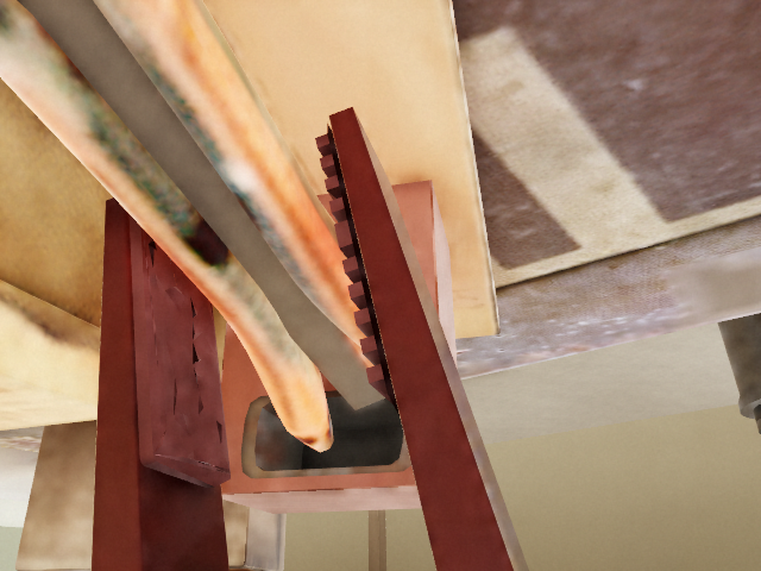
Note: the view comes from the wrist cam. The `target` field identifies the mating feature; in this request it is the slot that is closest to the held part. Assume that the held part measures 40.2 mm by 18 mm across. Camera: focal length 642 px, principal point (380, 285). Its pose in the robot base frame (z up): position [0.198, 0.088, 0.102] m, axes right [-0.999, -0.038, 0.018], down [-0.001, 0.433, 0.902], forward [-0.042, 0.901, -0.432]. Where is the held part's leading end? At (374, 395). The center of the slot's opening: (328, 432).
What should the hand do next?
Swing the held part's rear end 5° to the right and 8° toward the bottom of the picture, pivoting on its leading end. Twist it 18° clockwise, as seen from its rear end. Move the held part 15.2 mm to the left and 6.1 mm toward the bottom of the picture. Then slide it straight in.
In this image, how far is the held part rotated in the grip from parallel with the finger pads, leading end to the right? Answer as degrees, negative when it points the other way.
-1
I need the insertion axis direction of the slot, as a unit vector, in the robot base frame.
[-0.25, 0.97, 0.00]
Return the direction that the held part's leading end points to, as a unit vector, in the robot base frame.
[-0.32, 0.94, 0.14]
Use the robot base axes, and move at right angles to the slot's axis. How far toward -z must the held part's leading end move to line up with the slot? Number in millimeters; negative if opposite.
-5.8
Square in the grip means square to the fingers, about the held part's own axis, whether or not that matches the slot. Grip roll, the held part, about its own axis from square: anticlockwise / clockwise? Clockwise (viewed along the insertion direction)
anticlockwise
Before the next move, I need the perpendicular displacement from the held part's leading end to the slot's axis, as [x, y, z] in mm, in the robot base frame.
[14.8, 3.8, 5.8]
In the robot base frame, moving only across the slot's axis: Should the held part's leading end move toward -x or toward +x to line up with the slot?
+x
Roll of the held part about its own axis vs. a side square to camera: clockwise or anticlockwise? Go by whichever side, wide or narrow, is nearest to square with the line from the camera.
clockwise
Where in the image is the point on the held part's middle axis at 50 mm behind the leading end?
(296, 289)
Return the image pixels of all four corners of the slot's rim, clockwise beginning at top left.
(258, 402), (402, 392), (404, 464), (253, 471)
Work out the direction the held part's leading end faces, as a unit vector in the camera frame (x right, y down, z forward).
[0.29, 0.54, 0.79]
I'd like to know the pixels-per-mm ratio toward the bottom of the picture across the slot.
3.7
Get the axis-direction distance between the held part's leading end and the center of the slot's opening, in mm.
11.2 mm
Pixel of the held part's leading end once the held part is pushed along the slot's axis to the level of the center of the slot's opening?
(383, 406)
